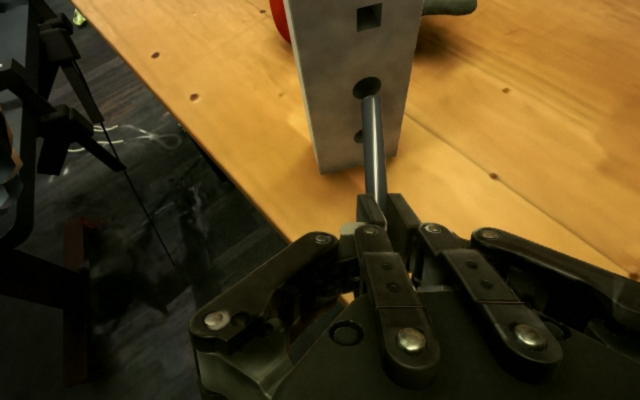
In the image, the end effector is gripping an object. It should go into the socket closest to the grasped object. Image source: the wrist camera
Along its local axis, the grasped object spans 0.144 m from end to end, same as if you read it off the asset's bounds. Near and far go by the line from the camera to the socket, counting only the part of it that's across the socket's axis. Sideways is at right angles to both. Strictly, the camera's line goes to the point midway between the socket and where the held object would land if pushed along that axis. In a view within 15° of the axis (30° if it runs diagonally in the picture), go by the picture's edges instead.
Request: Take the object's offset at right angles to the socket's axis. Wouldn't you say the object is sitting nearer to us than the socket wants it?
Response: Yes
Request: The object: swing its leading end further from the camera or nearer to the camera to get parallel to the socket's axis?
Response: Further
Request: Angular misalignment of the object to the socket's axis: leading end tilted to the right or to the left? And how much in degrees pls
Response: Right, 16 degrees
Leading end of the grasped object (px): [371, 98]
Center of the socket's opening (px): [366, 88]
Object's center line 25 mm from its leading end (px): [373, 140]
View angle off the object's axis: 60 degrees
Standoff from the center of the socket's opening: 11.3 mm
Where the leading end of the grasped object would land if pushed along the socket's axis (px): [365, 84]
